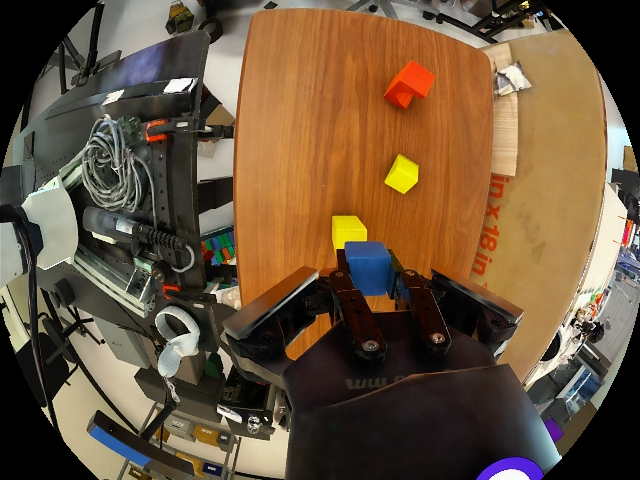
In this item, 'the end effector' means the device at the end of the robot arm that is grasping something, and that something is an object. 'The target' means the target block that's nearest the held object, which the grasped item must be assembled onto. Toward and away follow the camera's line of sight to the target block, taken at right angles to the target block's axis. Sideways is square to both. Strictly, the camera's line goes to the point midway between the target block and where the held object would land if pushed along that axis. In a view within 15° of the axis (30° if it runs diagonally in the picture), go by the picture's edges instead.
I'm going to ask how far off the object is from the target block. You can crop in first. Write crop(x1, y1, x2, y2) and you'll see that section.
crop(300, 220, 400, 320)
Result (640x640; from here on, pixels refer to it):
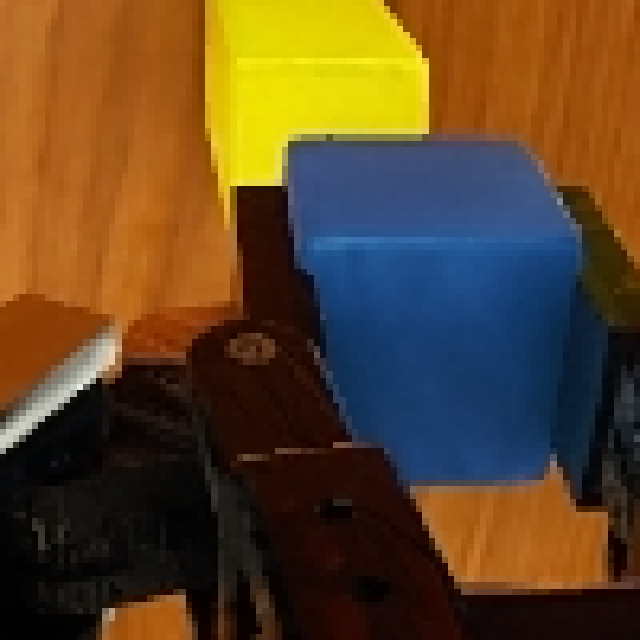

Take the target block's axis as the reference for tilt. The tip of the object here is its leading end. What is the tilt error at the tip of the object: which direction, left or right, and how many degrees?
Right, 4°

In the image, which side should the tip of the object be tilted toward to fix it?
Left

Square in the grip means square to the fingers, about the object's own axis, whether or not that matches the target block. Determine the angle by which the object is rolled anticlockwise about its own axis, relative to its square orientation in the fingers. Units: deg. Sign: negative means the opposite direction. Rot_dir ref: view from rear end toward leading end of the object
-1

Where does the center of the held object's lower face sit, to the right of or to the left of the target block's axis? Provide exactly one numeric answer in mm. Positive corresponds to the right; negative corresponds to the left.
2.9

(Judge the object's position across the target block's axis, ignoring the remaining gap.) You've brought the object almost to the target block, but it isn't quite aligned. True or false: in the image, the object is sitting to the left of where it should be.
False

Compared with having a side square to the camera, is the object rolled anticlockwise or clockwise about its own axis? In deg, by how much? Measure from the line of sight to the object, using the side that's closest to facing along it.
20 degrees clockwise

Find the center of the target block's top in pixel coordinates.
(330, 155)

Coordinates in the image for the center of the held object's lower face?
(395, 247)

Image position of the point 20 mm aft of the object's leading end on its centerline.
(418, 324)

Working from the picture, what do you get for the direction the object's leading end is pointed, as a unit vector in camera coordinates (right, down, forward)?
[0.04, -0.35, 0.94]

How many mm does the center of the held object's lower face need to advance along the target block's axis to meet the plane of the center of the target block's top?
Unclear from this far: roughly 24 to 46 mm. A closer look would help.

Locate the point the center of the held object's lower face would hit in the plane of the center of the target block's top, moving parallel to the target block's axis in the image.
(350, 151)

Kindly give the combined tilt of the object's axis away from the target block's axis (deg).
4
